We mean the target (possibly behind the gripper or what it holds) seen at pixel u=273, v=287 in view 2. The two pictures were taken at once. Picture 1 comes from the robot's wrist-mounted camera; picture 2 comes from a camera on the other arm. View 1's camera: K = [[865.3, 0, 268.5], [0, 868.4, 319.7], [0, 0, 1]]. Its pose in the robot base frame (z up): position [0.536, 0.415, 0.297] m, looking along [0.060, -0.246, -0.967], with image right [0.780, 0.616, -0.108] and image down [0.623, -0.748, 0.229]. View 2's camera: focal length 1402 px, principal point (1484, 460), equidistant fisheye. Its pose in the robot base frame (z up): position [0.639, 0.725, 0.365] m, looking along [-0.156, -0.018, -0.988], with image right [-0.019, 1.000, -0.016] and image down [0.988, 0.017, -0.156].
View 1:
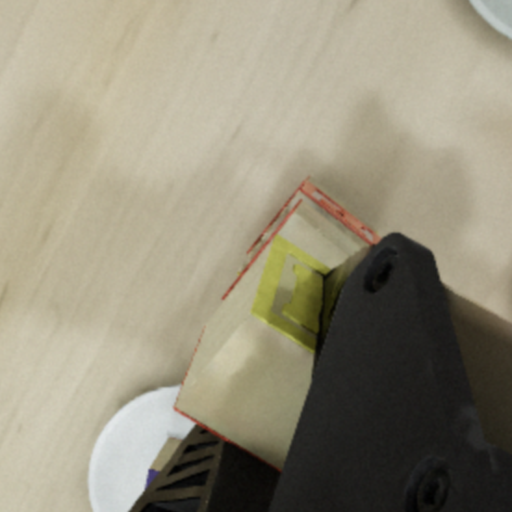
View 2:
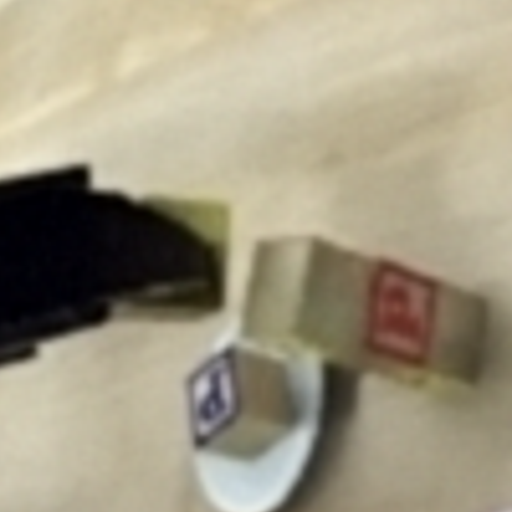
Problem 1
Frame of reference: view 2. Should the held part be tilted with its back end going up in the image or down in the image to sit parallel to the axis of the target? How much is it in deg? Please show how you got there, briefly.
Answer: Leading end at (213, 264)
10 mm back along its center line: (182, 262)
If it were straight, that would be at (188, 254)
The difference has a component of 9.2 px down in the image
At about 3.7 px/mm, that's 9.2 / 3.7 = 2.5 mm
Its back end leans asin(2.5 / 10) = 14° that way, so its leading end points up in the image
Answer: up, 14°
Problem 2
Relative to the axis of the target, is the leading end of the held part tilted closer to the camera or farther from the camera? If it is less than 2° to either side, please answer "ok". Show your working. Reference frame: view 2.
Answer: If it were straight, the held part would be seen about 55° from end-on
It's seen about 72° from end-on
Its back end leans 72 - 55 = 17° farther from the camera, so its leading end points closer to the camera
Answer: closer
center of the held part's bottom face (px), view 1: (294, 316)
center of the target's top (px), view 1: (303, 293)
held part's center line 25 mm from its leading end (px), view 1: (276, 388)
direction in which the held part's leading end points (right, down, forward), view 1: [0.16, -0.56, 0.81]
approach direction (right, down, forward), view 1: [0.11, -0.23, 0.97]
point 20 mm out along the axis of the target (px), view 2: (226, 269)
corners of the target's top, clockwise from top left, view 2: (254, 240), (312, 233), (293, 337), (236, 340)
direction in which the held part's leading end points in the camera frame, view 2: [0.34, -0.02, 0.94]
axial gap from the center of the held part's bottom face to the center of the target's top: 25.3 mm
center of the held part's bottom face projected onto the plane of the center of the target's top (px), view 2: (272, 287)
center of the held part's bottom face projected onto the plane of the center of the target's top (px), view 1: (302, 293)
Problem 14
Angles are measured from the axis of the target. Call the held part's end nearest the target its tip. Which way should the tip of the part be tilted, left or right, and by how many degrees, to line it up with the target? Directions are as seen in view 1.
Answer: Left, 4 degrees
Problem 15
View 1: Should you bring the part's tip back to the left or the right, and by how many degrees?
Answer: The left, 4°
